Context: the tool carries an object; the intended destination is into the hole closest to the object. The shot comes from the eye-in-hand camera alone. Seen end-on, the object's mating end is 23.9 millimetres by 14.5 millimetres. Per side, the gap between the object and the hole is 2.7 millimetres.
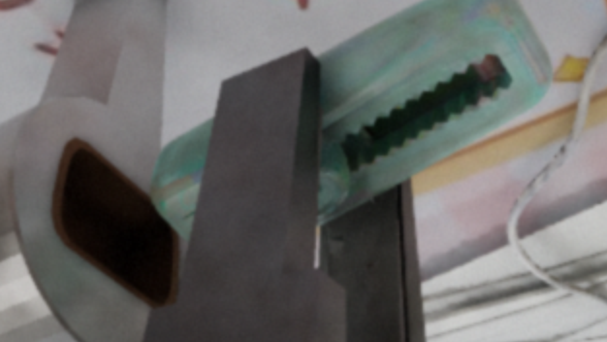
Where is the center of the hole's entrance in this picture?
[122, 227]

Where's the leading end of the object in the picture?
[178, 217]

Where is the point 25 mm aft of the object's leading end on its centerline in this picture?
[292, 156]

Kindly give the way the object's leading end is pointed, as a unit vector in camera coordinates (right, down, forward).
[-0.84, 0.45, 0.32]

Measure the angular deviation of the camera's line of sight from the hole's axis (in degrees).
57

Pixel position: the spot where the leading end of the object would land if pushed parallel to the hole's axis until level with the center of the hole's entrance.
[145, 231]

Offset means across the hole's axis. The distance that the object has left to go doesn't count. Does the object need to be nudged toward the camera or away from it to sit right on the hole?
Toward it

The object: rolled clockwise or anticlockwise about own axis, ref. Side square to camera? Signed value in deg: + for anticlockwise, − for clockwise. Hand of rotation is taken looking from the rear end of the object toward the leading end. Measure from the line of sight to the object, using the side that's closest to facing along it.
33

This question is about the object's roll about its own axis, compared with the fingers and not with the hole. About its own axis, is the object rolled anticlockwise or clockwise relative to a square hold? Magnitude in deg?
12 degrees clockwise

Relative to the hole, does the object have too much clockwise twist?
Yes.

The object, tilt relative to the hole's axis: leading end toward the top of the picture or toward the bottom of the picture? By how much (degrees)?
5 degrees down

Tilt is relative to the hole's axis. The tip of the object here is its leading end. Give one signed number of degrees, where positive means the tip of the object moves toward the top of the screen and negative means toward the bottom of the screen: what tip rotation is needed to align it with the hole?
5

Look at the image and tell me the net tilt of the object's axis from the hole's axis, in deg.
5
